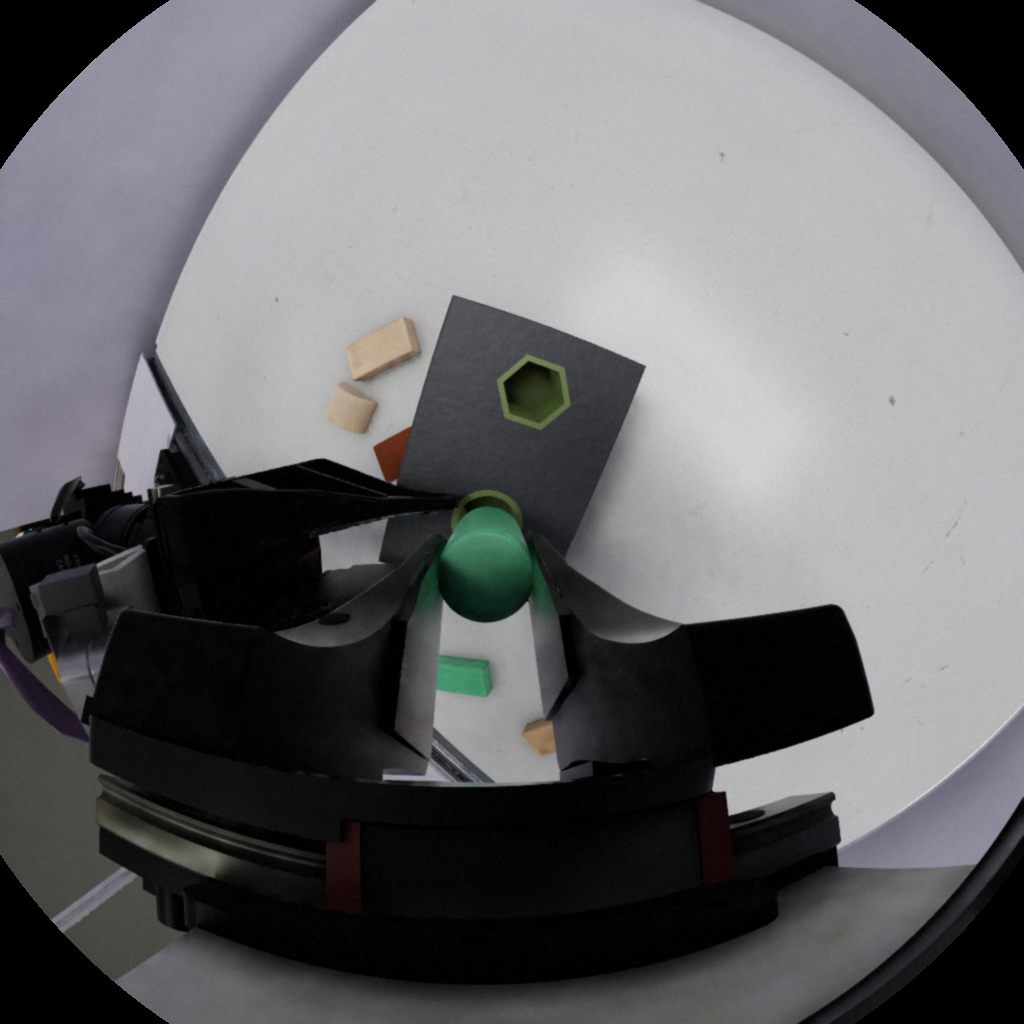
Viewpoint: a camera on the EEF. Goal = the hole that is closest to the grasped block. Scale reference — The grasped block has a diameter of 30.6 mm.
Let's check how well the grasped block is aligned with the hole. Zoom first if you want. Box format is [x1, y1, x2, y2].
[310, 420, 640, 750]
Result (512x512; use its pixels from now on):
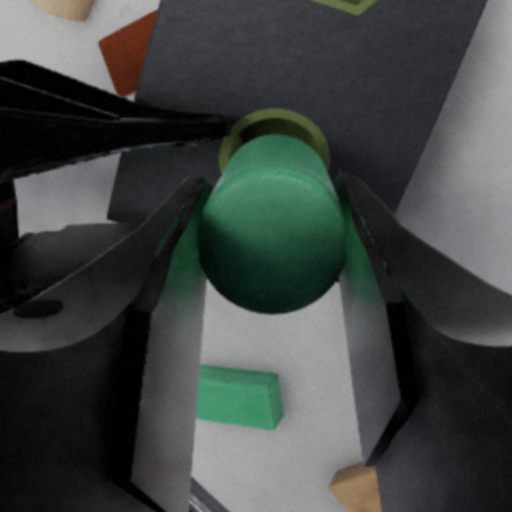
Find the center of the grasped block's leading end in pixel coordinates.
[275, 186]
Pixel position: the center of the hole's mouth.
[274, 161]
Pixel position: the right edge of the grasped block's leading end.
[328, 187]
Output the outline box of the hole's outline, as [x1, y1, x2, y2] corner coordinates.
[228, 117, 320, 201]
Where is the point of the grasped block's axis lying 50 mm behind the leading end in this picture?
[273, 229]
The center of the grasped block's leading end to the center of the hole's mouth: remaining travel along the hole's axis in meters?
0.0337 m
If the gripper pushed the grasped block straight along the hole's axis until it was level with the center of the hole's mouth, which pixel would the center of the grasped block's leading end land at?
[275, 139]
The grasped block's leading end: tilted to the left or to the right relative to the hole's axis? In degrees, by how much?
Right, 1 degree
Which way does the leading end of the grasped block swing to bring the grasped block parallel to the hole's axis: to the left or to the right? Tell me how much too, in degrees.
Left, 1 degree
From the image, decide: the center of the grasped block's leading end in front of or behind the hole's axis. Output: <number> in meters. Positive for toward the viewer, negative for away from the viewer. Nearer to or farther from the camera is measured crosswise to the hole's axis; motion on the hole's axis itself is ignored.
0.0080
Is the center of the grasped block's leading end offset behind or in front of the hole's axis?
In front
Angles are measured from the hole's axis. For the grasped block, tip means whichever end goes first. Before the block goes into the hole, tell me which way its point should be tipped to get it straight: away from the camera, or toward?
Toward
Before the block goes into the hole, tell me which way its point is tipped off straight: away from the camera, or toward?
Away
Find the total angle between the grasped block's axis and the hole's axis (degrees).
17 degrees
